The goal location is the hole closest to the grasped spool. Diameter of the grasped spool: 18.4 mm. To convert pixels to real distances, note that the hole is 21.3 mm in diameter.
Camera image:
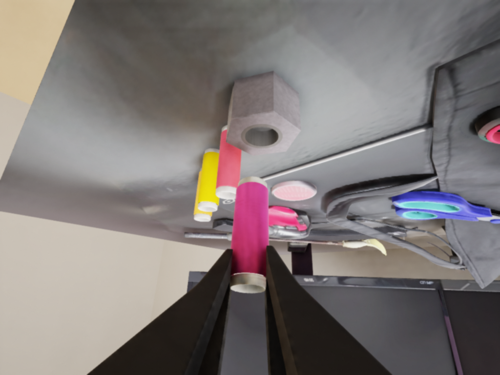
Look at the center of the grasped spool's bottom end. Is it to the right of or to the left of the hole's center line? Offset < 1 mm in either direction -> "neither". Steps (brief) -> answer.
Leading end at [252, 185], hole at [261, 137]
Gap along the axis ≈ 32.6 mm
Pushed straight in, it lands at [254, 138]
Its miss has a component of 7.5 px to the left
Scale that way ≈ 1.57 px/mm
Offset = 7.5 / 1.57 = 4.8 mm
Answer: Left

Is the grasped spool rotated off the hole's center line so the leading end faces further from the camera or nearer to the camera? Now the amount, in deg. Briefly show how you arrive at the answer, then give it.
If it were straight, the grasped spool would be seen about 67° from end-on
It's seen about 53° from end-on
Its tail end leans 67 - 53 = 14° nearer to the camera, so its leading end points further from the camera
Answer: Further, 14°

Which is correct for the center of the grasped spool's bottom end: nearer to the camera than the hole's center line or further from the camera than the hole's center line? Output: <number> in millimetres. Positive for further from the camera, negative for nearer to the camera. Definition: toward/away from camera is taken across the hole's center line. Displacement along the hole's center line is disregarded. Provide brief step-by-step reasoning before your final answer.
Leading end at [252, 185], hole at [261, 137]
Gap along the axis ≈ 32.6 mm
Pushed straight in, it lands at [254, 138]
Its miss has a component of 1.2 px further from the camera
Scale that way ≈ 0.91 px/mm
Offset = 1.2 / 0.91 = 1.3 mm
Answer: 1.3

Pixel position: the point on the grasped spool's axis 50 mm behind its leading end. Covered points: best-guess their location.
[248, 271]

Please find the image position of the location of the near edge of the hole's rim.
[262, 126]

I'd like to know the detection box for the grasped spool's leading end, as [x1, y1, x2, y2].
[238, 175, 267, 193]

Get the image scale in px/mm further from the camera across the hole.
0.9

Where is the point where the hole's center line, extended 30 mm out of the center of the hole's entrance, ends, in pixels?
[260, 180]

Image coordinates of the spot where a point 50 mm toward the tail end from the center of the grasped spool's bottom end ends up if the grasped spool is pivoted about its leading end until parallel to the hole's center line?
[249, 276]
